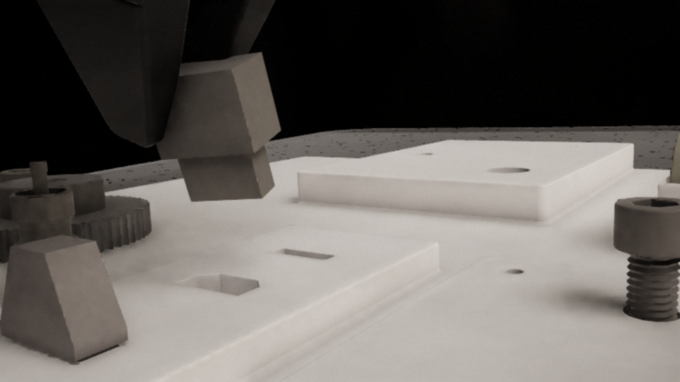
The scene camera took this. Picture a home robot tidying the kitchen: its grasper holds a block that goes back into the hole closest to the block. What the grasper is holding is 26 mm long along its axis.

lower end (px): (235, 191)
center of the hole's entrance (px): (220, 282)
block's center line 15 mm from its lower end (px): (215, 122)
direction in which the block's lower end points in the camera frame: [0.20, 0.90, 0.38]
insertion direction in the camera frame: [0.04, 0.99, 0.16]
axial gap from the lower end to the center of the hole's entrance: 20.1 mm
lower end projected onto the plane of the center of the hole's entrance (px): (241, 286)

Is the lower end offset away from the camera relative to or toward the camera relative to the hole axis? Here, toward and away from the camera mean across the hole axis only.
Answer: toward

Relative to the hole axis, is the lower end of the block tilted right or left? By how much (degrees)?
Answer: 12 degrees right

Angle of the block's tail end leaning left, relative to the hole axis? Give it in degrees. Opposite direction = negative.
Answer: 12

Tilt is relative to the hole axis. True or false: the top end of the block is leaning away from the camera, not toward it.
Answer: False

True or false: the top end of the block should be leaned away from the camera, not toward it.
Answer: True

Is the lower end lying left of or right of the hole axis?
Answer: right

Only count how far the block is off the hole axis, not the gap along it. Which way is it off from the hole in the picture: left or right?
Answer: Right
